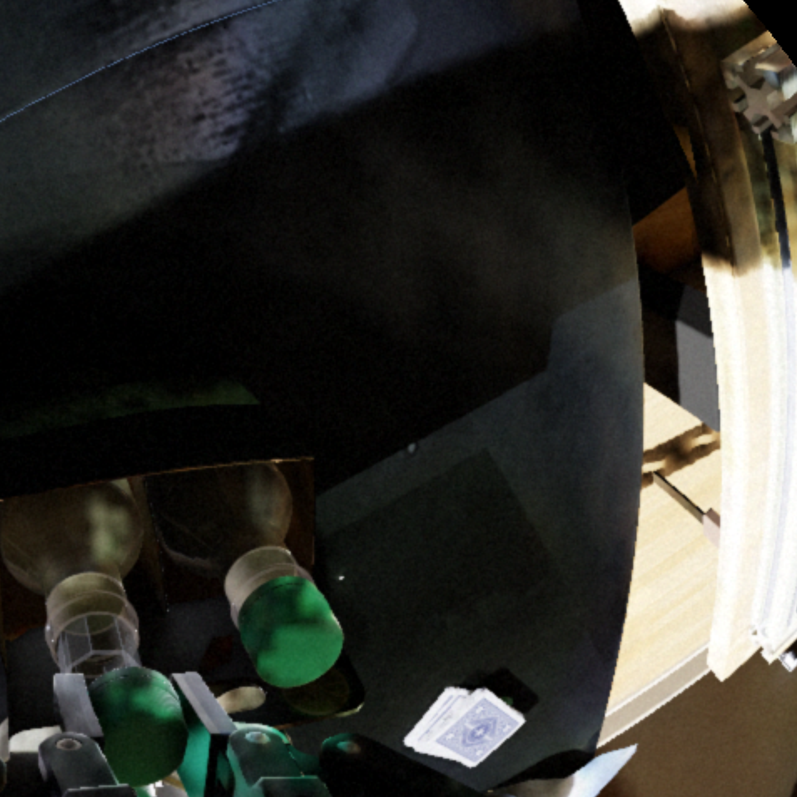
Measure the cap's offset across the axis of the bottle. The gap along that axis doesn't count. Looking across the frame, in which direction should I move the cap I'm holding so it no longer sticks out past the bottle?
To the left.

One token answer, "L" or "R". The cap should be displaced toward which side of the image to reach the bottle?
L

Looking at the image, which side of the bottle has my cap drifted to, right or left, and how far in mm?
Right, 5 mm

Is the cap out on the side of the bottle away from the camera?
Yes

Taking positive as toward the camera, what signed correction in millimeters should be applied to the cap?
+7 mm

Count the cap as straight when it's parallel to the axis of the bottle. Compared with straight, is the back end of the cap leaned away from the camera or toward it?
Toward the camera

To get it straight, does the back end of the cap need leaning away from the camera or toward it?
Away from the camera

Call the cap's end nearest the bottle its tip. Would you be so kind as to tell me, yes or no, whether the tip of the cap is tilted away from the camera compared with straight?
Yes
